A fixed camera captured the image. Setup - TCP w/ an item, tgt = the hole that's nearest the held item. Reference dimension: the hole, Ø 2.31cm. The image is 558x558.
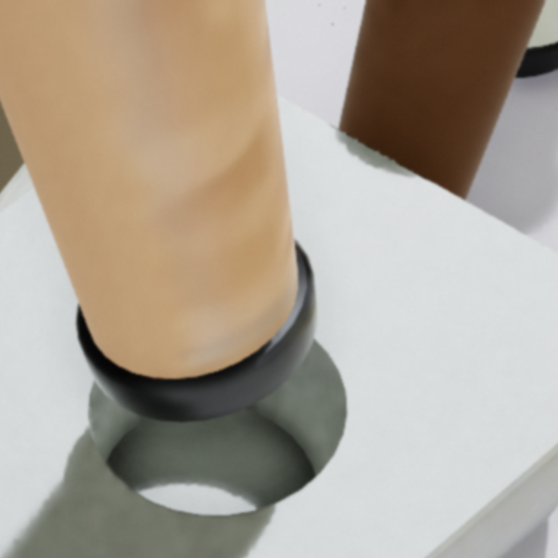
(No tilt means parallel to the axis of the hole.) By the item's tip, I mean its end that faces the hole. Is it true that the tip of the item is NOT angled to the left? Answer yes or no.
yes
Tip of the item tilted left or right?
Right
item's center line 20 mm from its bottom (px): x=157, y=150
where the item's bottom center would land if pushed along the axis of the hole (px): x=193, y=406
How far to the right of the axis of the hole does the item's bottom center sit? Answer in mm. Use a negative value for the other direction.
-1.7
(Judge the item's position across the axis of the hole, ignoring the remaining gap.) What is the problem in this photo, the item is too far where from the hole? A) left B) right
A
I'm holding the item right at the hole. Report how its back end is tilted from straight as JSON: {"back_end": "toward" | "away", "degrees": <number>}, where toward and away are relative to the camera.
{"back_end": "away", "degrees": 2}
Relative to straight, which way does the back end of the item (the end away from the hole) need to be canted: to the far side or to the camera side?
Camera side
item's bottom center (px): x=197, y=333
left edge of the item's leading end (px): x=87, y=343
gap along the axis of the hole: 11.5 mm
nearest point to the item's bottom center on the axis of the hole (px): x=219, y=330
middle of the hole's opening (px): x=213, y=404
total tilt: 10 degrees
